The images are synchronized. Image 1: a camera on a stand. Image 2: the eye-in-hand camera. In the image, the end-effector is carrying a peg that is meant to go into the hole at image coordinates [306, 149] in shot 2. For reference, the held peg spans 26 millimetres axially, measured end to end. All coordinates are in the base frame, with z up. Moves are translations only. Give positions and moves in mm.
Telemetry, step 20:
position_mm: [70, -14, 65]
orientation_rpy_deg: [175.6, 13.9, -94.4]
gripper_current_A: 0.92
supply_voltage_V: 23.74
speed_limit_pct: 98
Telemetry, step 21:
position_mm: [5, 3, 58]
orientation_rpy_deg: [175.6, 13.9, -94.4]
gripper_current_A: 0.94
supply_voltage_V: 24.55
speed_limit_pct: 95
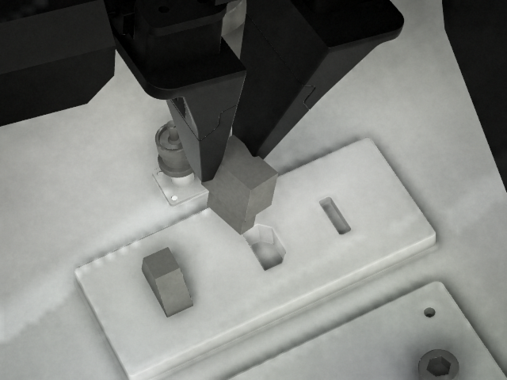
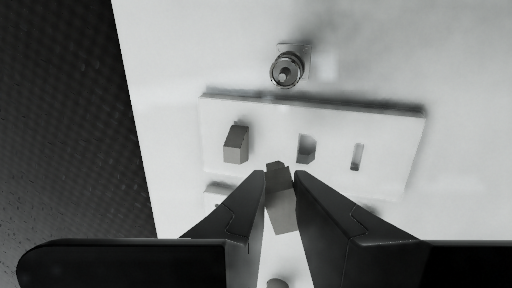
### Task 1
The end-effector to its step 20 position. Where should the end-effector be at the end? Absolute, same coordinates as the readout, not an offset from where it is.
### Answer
[70, -14, 65]
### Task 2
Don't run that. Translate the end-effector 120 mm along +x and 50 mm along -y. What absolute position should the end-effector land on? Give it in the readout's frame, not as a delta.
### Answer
[125, -47, 58]
